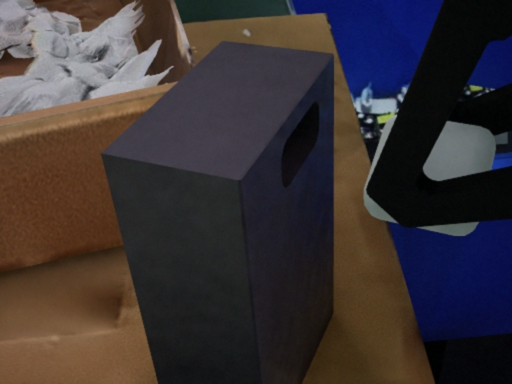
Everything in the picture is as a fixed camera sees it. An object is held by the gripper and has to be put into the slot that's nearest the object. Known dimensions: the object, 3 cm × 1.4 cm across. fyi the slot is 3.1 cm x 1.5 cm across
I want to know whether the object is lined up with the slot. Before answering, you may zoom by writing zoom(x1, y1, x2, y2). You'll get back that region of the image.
zoom(160, 0, 470, 310)
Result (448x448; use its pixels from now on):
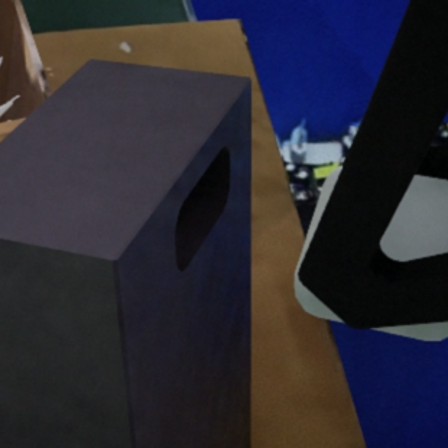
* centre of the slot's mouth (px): (204, 207)
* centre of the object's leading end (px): (309, 234)
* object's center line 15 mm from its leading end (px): (389, 250)
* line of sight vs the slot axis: 72 degrees
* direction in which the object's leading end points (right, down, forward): [-0.92, -0.20, 0.34]
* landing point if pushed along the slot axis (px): (203, 216)
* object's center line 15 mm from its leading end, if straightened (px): (389, 248)
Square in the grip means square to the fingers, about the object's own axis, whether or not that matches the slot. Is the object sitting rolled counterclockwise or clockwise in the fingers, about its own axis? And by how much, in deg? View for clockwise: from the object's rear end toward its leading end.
23 degrees counterclockwise
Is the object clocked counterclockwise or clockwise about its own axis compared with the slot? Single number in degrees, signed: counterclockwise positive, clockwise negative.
25
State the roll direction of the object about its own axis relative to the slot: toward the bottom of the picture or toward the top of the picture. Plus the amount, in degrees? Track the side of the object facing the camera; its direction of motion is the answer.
25 degrees down
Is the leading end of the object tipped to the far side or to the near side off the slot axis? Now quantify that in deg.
1 degree to the near side
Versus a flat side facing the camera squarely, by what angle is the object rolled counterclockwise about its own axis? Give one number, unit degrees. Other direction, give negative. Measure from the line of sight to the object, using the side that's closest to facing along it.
-31
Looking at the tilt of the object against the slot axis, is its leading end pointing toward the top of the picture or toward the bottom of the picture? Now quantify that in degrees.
1 degree up
